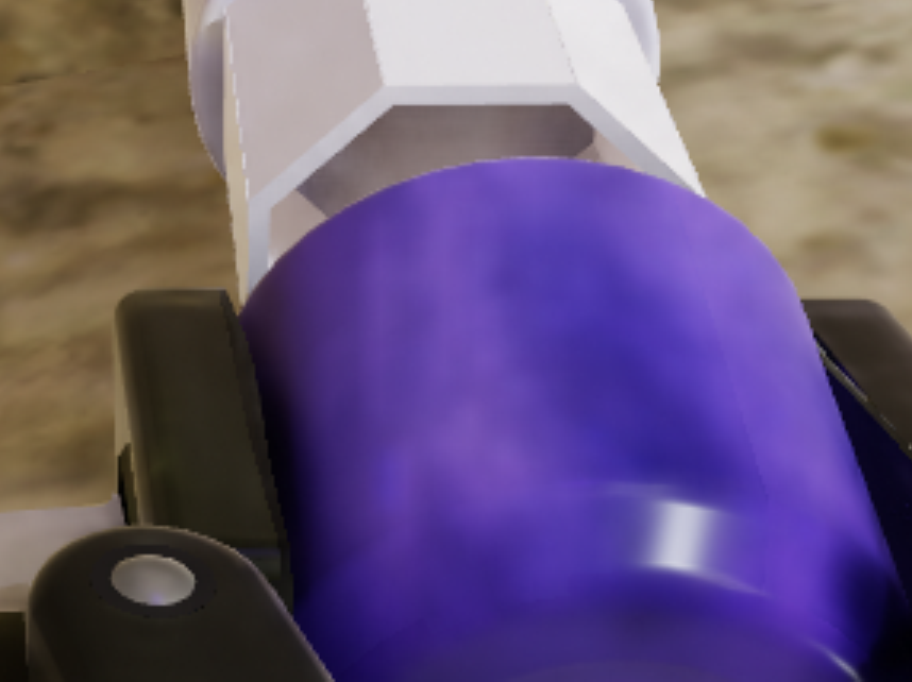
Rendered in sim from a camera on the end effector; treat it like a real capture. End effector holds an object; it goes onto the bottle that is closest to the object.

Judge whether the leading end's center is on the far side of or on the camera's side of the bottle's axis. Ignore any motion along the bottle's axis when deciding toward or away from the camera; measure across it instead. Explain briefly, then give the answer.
Leading end at (505, 363), bottle at (475, 278)
Gap along the axis ≈ 7.1 mm
Pushed straight on, it lands at (488, 299)
Its miss has a component of 23.0 px away from the camera
Scale that way ≈ 12.97 px/mm
Offset = 23.0 / 12.97 = 1.8 mm
Answer: Far side
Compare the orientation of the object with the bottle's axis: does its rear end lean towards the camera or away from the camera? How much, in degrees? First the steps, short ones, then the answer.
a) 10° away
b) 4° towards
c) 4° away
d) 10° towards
Leading end at (505, 363)
20 mm back along its center line: (567, 622)
If it were straight, that would be at (561, 575)
The difference has a component of 51.5 px away from the camera
At about 14.39 px/mm, that's 51.5 / 14.39 = 3.6 mm
Its rear end leans asin(3.6 / 20) = 10° that way, so its leading end points towards the camera
Answer: a
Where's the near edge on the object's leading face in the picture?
(449, 152)
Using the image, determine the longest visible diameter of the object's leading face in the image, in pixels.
583
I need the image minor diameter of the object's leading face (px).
406
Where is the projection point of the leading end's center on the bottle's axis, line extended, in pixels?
(491, 341)
